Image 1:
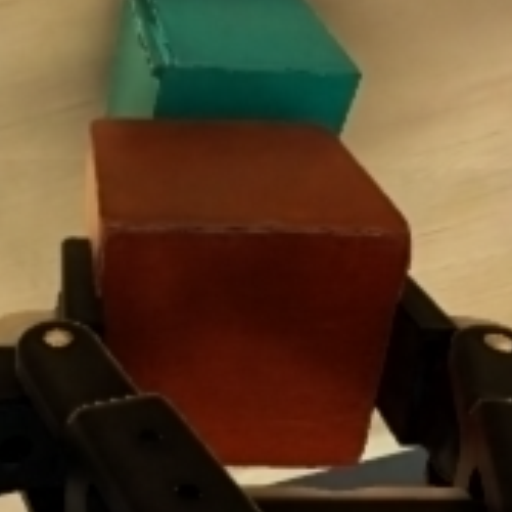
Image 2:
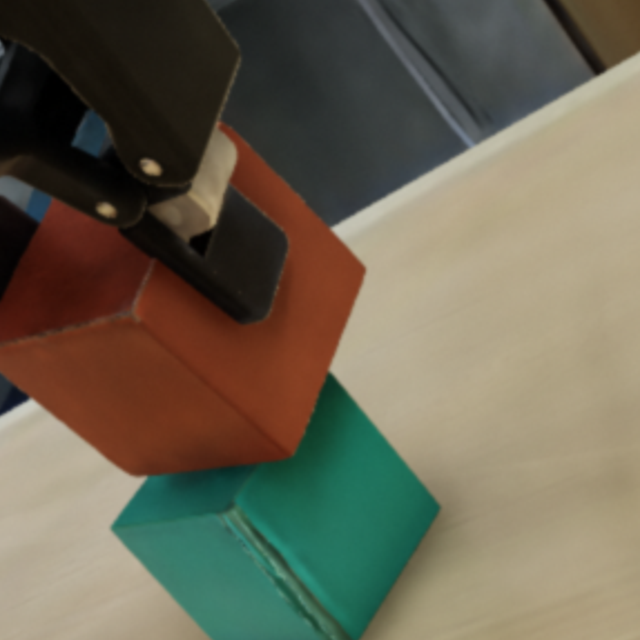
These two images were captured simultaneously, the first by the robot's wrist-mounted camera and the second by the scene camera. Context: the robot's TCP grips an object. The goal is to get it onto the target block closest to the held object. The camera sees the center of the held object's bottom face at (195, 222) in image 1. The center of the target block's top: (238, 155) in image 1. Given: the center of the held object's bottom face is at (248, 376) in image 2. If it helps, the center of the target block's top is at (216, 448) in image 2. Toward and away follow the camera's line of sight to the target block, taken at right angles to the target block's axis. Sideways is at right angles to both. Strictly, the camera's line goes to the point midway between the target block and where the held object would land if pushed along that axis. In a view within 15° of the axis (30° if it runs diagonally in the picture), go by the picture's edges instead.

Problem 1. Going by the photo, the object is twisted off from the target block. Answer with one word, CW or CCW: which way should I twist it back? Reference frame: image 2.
CW

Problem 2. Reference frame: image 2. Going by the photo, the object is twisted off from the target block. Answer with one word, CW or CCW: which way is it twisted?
CCW

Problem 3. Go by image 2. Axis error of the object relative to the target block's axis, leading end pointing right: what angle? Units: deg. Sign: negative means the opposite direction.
6

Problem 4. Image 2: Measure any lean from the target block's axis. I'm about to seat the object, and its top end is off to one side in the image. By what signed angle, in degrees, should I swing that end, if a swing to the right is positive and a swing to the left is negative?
6°

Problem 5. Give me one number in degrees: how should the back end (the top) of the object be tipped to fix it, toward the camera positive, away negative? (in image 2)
-12°

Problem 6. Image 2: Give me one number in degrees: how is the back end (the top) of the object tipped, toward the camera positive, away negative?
+12°

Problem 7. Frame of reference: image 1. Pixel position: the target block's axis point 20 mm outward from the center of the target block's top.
(265, 211)

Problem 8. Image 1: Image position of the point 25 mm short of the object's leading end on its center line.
(216, 280)

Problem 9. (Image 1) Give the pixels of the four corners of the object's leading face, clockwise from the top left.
(88, 115), (325, 120), (291, 316), (79, 312)

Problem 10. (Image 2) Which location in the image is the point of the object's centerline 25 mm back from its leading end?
(174, 308)

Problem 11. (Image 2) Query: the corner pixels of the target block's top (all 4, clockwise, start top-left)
(208, 394), (332, 363), (226, 512), (106, 529)

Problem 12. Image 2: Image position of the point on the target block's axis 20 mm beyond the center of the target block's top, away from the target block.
(159, 384)

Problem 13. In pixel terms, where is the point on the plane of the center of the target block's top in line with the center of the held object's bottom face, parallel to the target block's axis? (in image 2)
(271, 402)

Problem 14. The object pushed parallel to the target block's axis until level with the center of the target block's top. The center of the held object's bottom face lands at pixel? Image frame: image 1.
(187, 199)
